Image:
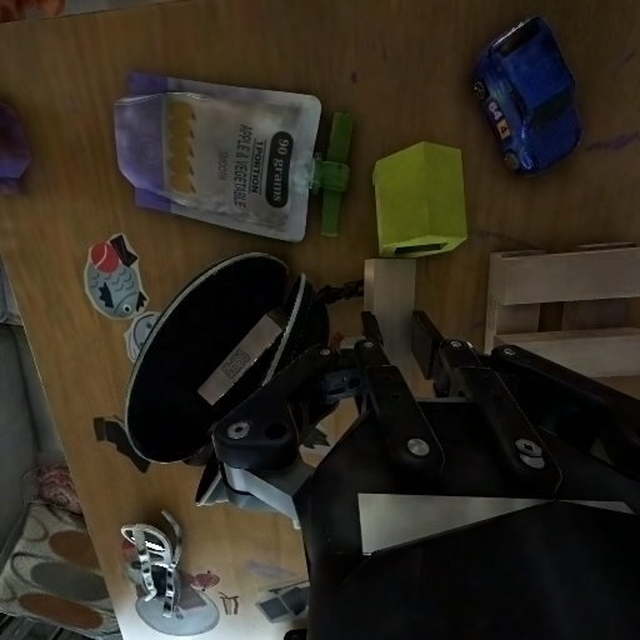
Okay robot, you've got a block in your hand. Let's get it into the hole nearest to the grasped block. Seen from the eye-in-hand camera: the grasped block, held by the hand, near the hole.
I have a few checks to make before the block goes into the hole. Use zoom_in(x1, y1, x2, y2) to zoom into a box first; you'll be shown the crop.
zoom_in(290, 200, 490, 400)
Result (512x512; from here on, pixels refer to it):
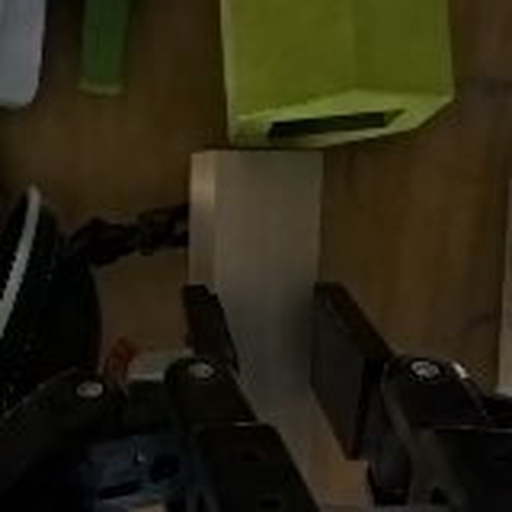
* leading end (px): (255, 151)
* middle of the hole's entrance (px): (331, 124)
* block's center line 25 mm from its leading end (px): (251, 267)
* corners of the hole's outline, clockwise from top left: (273, 121), (407, 108), (385, 127), (264, 139)
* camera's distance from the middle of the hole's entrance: 16.6 cm
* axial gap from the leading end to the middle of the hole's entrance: 2.7 mm
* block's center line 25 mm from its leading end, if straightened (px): (263, 267)
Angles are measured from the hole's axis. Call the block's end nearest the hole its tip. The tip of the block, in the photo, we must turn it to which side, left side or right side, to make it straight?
left
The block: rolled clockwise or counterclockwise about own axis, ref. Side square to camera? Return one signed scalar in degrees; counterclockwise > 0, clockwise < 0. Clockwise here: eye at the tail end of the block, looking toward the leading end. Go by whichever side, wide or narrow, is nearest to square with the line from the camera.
-26
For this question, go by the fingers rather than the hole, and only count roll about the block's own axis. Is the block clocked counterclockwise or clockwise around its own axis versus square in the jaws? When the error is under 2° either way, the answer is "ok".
clockwise
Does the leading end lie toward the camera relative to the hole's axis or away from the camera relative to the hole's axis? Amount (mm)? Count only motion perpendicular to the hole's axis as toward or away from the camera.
Unclear from this view: somewhere between 1.0 mm toward and 11.0 mm away. A closer look or another angle would help.
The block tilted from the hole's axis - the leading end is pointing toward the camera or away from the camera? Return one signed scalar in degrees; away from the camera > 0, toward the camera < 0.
-9
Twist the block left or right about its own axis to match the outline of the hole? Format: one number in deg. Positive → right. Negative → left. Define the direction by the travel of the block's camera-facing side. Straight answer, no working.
-20
